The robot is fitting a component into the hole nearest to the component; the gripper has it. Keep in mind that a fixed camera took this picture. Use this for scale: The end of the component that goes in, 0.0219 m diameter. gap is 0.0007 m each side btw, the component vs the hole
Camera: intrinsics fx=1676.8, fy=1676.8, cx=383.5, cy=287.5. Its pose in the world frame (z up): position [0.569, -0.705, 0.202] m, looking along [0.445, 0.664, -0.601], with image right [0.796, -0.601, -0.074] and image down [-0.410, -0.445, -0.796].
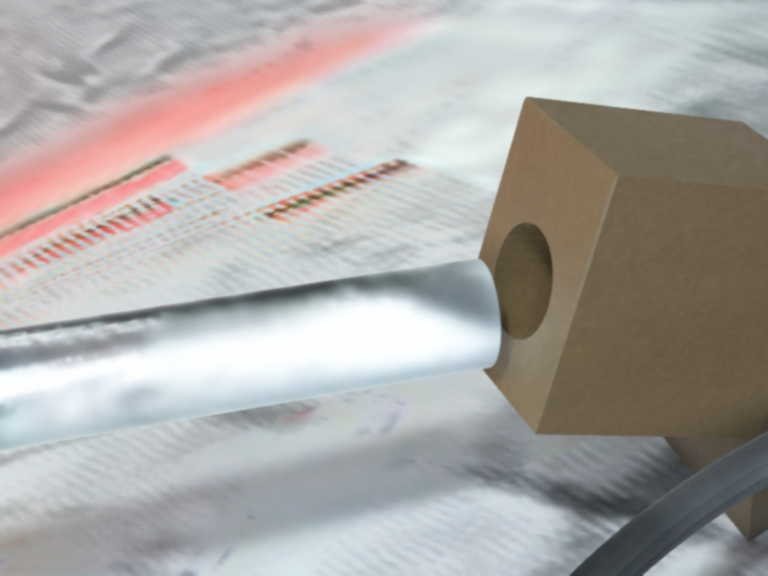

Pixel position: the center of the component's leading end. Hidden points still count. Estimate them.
(487, 312)
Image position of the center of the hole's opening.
(522, 281)
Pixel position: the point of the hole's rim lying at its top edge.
(525, 221)
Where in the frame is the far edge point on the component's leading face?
(467, 309)
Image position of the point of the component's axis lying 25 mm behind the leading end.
(367, 331)
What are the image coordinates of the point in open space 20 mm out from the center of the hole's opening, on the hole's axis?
(431, 275)
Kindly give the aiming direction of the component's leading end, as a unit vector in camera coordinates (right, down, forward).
[0.94, -0.14, 0.29]
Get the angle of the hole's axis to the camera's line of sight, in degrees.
60
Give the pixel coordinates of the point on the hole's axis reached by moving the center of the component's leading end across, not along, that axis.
(504, 280)
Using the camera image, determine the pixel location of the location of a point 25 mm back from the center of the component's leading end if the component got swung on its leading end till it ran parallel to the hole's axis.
(372, 306)
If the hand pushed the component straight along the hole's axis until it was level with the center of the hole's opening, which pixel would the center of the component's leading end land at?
(505, 313)
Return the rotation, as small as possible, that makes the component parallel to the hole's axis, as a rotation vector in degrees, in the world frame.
[4, 13, 0]
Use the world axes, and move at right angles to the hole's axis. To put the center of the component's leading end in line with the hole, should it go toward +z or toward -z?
+z
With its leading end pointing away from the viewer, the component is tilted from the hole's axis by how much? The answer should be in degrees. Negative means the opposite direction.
-8
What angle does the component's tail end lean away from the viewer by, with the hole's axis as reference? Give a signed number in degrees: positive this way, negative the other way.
8
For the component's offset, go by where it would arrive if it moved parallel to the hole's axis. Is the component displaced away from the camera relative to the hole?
Yes
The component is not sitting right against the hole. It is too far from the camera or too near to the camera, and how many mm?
Too far from the camera, by 6.1 mm.
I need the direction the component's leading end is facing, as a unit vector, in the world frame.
[0.94, -0.31, -0.13]
